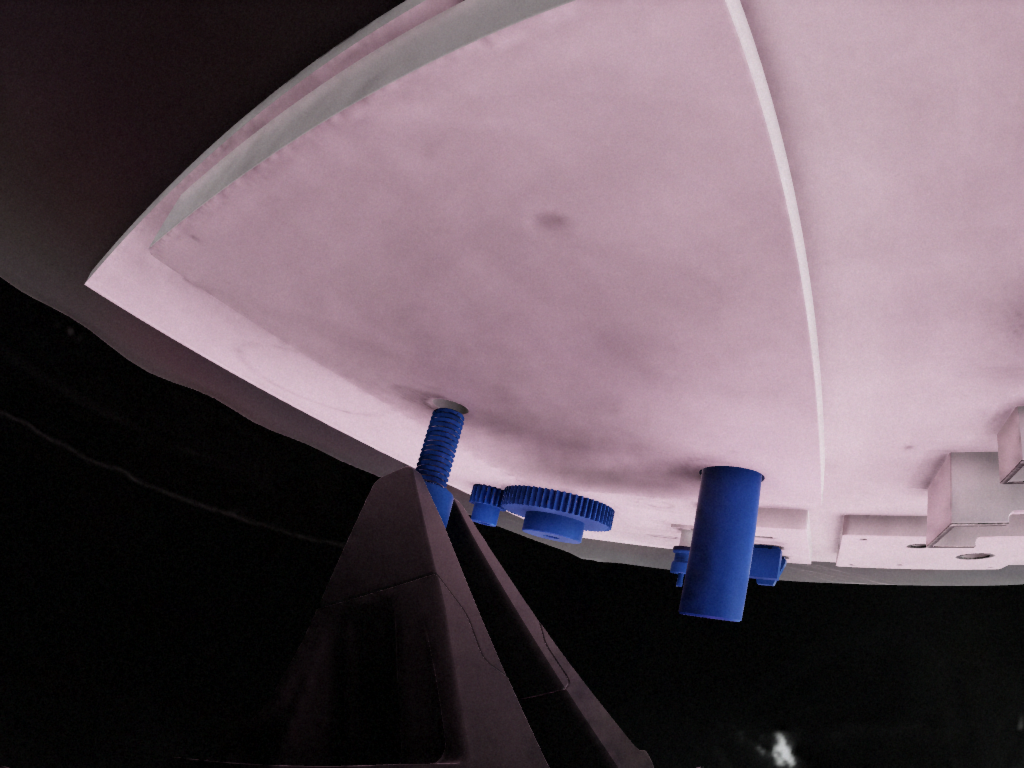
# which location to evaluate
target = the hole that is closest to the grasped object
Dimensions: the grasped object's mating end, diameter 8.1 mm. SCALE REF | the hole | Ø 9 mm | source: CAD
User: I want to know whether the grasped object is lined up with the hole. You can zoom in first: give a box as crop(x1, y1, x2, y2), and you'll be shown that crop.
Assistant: crop(370, 370, 520, 520)
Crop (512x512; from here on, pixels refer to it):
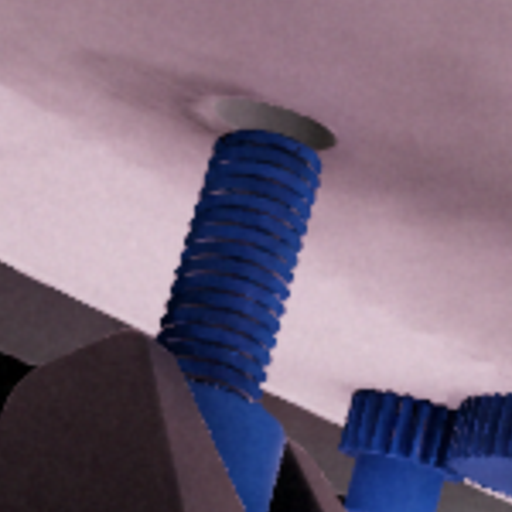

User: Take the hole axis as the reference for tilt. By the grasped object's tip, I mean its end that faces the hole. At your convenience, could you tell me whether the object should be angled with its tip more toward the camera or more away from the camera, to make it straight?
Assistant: Toward

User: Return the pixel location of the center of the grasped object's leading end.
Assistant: (268, 156)

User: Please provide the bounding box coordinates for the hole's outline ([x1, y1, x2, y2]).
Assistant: [213, 100, 334, 150]

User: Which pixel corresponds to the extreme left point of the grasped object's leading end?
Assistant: (214, 140)

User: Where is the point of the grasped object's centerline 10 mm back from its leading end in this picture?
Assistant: (233, 279)

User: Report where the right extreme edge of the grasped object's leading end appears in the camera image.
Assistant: (323, 172)

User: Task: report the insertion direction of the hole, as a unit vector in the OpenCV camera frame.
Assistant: [0.24, -0.90, 0.36]

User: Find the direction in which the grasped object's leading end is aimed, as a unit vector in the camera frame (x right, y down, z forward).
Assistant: [0.19, -0.83, 0.53]

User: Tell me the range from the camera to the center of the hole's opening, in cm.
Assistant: 12.9 cm

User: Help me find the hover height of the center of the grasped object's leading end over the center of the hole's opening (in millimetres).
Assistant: 2

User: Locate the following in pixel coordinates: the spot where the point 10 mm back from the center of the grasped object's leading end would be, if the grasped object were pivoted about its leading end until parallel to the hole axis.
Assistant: (231, 286)

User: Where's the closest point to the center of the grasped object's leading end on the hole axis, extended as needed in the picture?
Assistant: (268, 145)

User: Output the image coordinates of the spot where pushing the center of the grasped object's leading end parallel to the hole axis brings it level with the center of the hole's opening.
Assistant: (274, 137)
